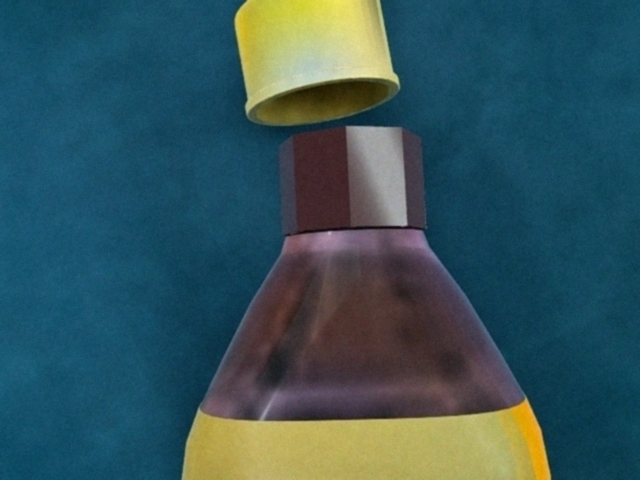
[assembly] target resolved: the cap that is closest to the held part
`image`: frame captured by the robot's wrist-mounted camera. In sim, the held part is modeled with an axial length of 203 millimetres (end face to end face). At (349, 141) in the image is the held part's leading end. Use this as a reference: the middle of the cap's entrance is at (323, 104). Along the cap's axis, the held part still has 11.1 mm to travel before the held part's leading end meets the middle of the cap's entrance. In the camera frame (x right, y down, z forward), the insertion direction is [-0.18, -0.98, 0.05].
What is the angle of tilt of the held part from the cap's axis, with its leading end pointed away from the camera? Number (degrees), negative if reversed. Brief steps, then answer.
If it were straight, the held part would be seen about 79° from end-on
It's seen about 78° from end-on
Its back end leans 79 - 78 = 1° towards the camera, so its leading end points away from the camera
So: 1

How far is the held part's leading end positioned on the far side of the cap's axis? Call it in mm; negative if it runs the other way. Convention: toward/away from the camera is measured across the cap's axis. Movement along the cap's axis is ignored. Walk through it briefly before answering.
Leading end at (349, 141), cap at (323, 104)
Gap along the axis ≈ 11.1 mm
Pushed straight in, it lands at (338, 85)
Its miss has a component of 15.5 px towards the camera
Scale that way ≈ 1.31 px/mm
Offset = 15.5 / 1.31 = 11.8 mm
So: -11.8

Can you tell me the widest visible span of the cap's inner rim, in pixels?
136 px

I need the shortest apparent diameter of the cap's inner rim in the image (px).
34 px

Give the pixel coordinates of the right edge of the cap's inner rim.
(391, 90)

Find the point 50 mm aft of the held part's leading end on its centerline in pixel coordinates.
(361, 405)

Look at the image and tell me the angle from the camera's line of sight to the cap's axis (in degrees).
76°

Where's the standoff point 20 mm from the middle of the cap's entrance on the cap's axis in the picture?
(340, 196)

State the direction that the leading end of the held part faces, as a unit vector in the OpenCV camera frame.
[-0.04, -1.00, 0.06]

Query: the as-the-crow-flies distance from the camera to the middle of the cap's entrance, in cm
14.1 cm

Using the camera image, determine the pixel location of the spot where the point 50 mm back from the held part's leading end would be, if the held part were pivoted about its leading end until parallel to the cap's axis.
(396, 401)
